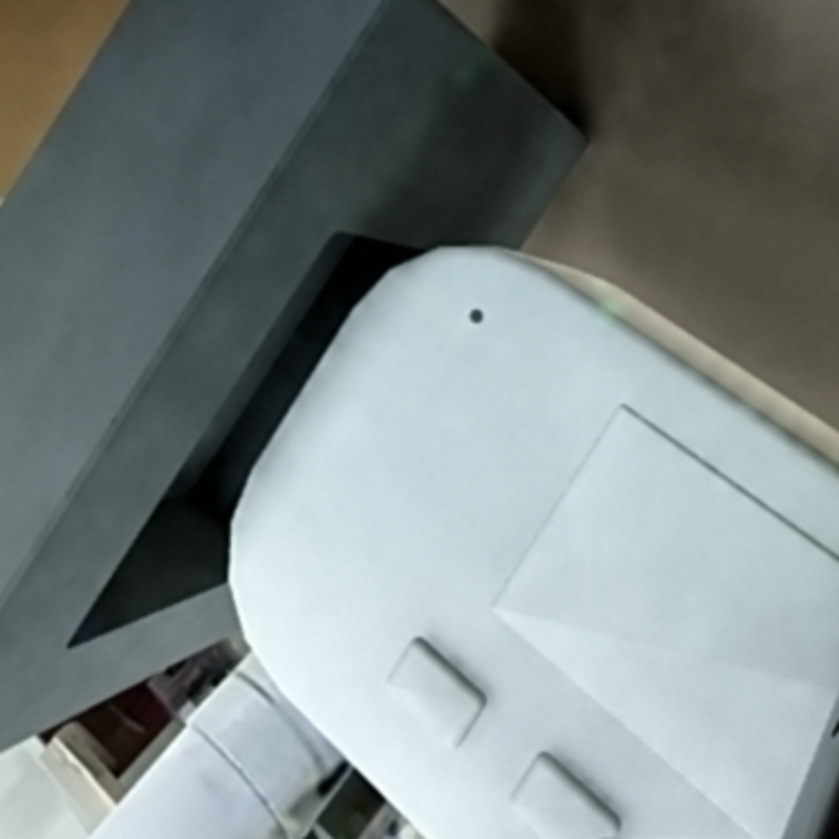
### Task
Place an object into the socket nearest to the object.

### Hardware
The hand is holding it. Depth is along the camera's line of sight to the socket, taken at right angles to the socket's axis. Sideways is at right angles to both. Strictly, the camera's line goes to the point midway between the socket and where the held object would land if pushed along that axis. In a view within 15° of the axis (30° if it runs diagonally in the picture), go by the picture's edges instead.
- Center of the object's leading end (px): (374, 380)
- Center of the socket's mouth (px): (294, 426)
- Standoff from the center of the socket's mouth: 5 mm
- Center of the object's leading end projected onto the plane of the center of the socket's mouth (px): (351, 362)
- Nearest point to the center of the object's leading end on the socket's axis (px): (317, 446)

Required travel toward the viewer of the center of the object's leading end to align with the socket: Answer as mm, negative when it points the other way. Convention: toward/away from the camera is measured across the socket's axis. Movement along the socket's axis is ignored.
3

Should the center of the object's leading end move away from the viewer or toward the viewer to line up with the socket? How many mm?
Toward, 3 mm
